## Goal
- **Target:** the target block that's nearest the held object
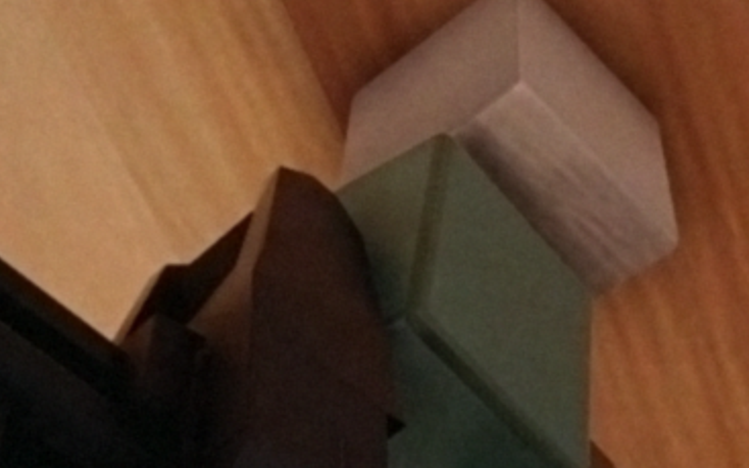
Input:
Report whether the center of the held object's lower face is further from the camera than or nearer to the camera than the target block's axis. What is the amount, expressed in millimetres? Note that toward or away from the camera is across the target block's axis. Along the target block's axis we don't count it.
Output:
1.7 mm nearer
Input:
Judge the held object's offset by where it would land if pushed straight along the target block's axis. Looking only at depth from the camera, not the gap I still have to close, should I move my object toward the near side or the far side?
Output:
Toward the far side.
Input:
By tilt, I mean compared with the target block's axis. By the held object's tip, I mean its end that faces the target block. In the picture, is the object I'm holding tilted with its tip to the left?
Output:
No
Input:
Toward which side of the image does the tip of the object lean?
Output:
Right
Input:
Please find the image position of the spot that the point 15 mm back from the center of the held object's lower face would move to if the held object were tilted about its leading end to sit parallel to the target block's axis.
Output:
x=412, y=353
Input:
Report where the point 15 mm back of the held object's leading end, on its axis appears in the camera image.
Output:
x=402, y=360
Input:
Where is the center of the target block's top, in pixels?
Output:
x=507, y=234
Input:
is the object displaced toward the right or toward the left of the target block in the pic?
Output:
toward the left
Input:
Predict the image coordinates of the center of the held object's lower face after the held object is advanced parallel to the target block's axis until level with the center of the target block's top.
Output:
x=420, y=220
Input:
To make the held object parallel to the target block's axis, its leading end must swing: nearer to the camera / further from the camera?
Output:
further
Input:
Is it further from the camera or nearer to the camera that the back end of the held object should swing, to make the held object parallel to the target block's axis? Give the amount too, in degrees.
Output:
4 deg nearer
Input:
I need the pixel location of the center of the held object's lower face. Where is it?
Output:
x=418, y=266
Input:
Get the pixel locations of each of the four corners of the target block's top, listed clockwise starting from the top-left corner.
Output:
x=330, y=220, x=521, y=82, x=683, y=248, x=494, y=367
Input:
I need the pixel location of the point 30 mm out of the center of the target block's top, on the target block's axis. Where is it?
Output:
x=510, y=410
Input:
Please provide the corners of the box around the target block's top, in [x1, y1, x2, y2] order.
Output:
[330, 82, 683, 367]
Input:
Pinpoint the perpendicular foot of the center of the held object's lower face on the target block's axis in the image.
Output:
x=507, y=280
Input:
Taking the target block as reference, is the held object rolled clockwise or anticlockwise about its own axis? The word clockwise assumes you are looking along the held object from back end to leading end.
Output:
clockwise
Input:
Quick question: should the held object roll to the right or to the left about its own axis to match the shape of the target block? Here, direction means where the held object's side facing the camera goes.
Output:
left
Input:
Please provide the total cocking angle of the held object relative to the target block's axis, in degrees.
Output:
6
